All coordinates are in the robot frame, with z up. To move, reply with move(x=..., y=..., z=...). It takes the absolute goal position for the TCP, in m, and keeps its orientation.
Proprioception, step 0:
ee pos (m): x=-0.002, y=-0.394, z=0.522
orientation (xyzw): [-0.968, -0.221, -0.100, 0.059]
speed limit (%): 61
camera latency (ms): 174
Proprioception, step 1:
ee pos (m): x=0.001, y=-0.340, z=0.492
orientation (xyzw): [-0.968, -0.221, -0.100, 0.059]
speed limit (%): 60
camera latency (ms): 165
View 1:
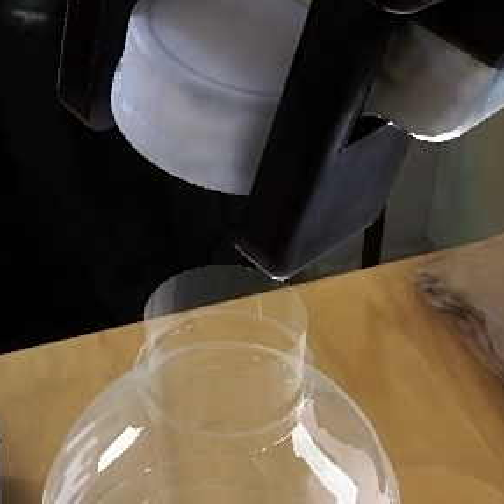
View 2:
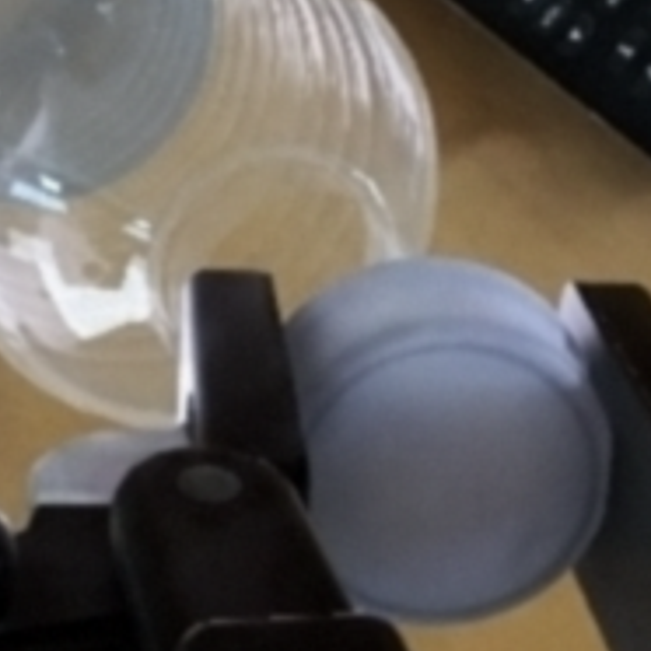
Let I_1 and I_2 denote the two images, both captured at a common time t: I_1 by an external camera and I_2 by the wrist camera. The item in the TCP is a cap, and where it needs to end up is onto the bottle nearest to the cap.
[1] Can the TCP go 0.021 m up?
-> move(x=0.001, y=-0.340, z=0.513)

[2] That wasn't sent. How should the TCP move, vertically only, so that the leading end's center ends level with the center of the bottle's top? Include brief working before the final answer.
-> Now at x=0.001, y=-0.340, z=0.492
Move by x=0.000, y=0.000, z=-0.044
x: 0.001 + 0.000 = 0.001
y: -0.340 + 0.000 = -0.340
z: 0.492 - 0.044 = 0.448
Answer: move(x=0.001, y=-0.340, z=0.448)
